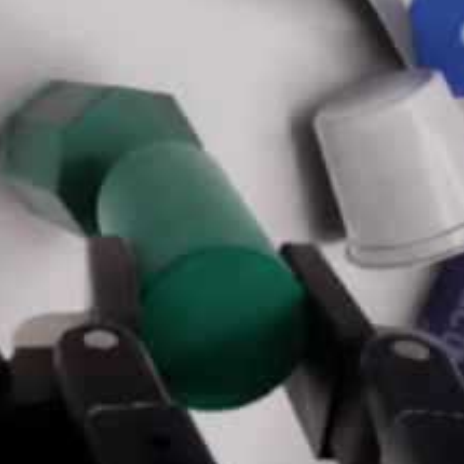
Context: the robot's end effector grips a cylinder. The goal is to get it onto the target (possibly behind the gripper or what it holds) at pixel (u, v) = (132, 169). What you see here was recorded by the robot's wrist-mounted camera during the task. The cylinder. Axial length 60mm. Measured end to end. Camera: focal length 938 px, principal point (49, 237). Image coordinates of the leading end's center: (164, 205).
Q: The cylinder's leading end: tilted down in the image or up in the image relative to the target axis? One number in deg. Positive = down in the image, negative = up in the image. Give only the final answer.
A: -13.9
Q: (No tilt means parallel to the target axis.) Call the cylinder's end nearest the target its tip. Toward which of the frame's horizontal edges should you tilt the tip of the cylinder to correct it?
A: Toward the bottom edge
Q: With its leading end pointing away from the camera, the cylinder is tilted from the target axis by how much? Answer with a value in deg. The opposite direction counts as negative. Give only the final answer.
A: +18.7
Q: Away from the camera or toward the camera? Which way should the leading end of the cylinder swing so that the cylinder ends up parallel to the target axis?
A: Toward
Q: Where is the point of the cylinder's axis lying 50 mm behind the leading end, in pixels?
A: (205, 296)
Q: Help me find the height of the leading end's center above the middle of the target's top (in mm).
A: 18.3 mm
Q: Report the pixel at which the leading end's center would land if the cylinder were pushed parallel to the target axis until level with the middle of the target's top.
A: (125, 192)
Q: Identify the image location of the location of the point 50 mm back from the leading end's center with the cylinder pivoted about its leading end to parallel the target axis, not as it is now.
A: (311, 253)
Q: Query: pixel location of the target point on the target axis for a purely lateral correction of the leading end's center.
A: (171, 180)
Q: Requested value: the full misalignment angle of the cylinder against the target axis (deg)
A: 23.2°
